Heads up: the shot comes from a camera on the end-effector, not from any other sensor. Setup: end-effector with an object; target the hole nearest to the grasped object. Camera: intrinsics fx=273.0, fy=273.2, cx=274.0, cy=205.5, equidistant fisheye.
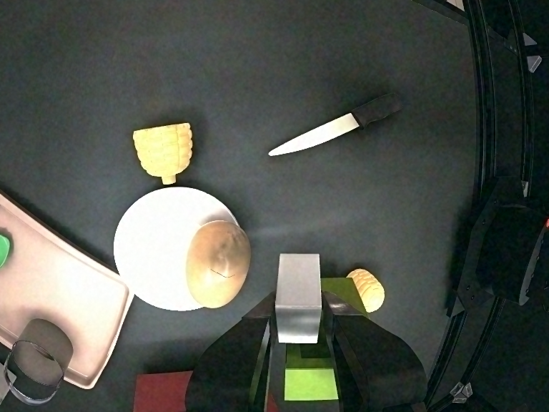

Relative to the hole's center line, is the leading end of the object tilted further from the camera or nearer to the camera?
Further
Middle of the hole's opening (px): (318, 337)
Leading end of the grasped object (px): (298, 317)
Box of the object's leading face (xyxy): [278, 293, 316, 344]
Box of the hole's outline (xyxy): [298, 319, 342, 358]
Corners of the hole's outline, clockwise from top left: (298, 320), (334, 319), (342, 357), (300, 358)
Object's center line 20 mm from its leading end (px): (299, 297)
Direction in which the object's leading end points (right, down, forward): [0.06, 0.82, 0.57]
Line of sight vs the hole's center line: 50°
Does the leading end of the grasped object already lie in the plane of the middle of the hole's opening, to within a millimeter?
No
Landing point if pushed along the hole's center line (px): (297, 338)
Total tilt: 22°
